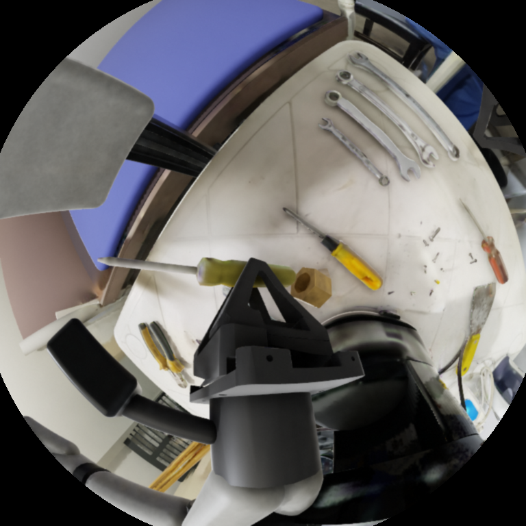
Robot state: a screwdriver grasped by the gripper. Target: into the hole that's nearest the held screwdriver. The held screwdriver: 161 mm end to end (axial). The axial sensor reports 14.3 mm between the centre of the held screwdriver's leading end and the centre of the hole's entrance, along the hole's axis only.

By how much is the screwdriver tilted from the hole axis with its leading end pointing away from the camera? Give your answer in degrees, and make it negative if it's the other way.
10

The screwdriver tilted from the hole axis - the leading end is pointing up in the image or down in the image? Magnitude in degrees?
18 degrees up

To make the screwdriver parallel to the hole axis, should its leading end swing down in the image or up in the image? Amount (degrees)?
18 degrees down

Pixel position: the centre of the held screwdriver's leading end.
(292, 277)

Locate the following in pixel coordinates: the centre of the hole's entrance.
(302, 282)

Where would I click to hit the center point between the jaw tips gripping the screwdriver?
(251, 269)

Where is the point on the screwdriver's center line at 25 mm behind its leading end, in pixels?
(270, 275)

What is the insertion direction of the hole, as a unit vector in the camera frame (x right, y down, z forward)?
[0.79, 0.43, 0.45]

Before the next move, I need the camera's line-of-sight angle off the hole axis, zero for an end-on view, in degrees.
51

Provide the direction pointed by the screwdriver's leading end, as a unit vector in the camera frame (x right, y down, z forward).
[0.82, 0.09, 0.56]

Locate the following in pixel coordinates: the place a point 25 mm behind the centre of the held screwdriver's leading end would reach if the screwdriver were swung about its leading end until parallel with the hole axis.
(271, 265)

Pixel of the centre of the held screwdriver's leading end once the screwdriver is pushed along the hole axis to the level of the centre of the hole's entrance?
(302, 282)
